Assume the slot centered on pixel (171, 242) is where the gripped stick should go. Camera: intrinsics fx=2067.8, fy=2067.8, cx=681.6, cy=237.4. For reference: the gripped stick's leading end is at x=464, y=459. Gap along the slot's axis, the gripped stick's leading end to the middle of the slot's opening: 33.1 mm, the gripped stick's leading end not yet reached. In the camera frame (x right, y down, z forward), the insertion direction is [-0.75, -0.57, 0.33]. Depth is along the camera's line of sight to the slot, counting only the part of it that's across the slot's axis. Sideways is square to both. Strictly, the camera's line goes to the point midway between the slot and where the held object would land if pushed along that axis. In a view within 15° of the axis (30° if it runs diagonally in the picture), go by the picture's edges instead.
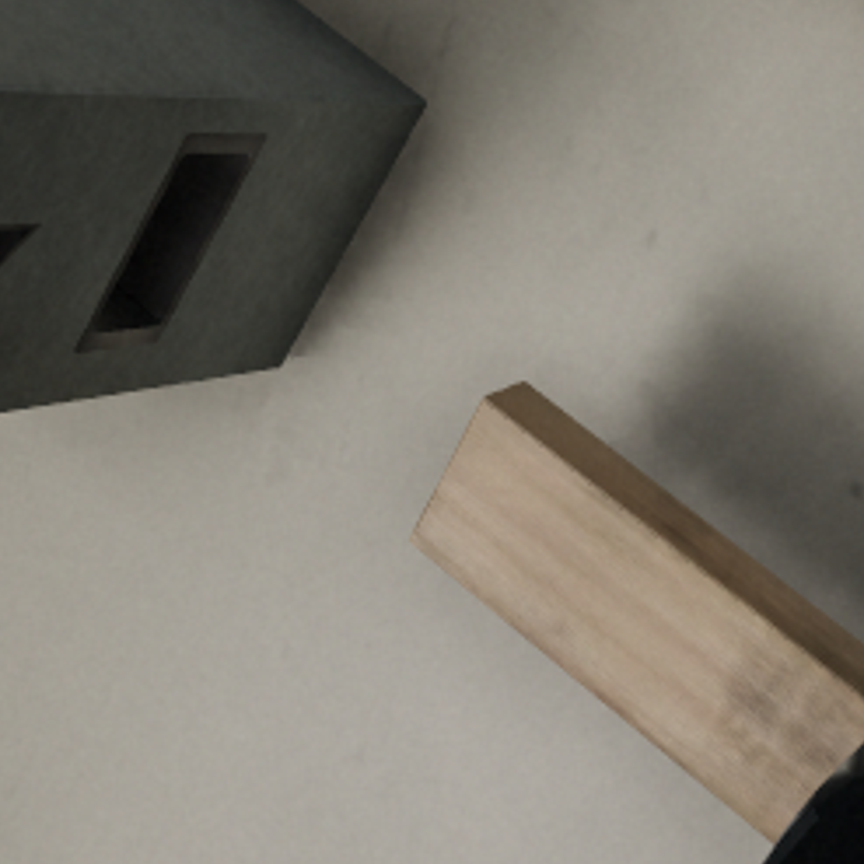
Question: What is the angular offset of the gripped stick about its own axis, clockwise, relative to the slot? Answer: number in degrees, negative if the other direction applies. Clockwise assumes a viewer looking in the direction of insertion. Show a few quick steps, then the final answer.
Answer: Across its leading end, its midline runs from x=428, y=530 to x=501, y=385
Matched to the slot, that would run from x=422, y=533 to x=508, y=383
So it's rolled about 7° counterclockwise
=> -7
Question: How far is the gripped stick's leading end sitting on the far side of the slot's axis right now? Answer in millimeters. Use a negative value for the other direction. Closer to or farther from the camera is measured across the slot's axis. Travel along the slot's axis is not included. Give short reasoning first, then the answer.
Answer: Leading end at x=464, y=459, slot at x=171, y=242
Gap along the axis ≈ 33.1 mm
Pushed straight in, it lands at x=225, y=257
Its miss has a component of 50.5 px away from the camera
Scale that way ≈ 5.11 px/mm
Offset = 50.5 / 5.11 = 9.9 mm
=> 9.9
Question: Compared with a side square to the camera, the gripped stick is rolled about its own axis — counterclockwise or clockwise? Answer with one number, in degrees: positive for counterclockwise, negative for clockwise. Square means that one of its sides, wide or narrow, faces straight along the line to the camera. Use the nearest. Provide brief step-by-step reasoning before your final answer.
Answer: Across its leading end, its midline runs from x=428, y=530 to x=501, y=385
Square to the camera, that would run from x=404, y=533 to x=523, y=386
So it's rolled about 33° counterclockwise
=> 33
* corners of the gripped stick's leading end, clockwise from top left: x=479, y=393, x=523, y=377, x=450, y=520, x=406, y=541
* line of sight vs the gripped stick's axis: 70°
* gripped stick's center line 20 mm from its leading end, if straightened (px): x=622, y=592
